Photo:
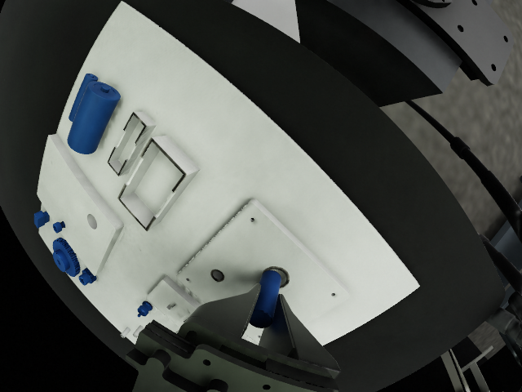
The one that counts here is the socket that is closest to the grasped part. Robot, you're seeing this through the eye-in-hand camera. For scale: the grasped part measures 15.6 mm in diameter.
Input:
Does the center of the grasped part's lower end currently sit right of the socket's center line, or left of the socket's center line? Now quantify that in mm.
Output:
3.2 mm left

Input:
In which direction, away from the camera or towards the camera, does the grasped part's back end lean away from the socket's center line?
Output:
towards

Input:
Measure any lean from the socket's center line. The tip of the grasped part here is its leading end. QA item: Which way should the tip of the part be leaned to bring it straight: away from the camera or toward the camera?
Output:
The tip should be leaned 5° toward the camera.

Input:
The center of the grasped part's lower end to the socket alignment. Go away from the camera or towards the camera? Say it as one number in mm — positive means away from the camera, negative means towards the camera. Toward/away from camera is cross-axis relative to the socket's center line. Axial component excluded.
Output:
0.3

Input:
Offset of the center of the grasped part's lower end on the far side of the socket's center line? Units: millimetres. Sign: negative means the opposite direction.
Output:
-0.3

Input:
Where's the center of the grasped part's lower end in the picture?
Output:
[271, 278]

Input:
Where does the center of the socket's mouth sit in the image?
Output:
[275, 278]

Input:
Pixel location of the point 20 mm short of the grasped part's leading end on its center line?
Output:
[267, 292]

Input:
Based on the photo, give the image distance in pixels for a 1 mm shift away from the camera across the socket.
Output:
1.0

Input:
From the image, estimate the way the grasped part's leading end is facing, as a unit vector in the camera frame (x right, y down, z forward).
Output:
[0.18, -0.21, 0.96]

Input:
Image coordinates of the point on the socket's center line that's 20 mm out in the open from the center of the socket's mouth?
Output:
[271, 294]

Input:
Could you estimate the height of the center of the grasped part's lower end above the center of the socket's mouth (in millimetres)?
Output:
1.7

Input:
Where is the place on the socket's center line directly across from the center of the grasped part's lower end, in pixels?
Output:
[275, 279]

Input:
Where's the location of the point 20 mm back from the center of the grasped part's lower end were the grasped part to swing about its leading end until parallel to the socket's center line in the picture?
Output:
[266, 294]

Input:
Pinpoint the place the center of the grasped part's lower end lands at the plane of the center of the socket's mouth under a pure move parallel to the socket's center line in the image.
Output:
[271, 276]
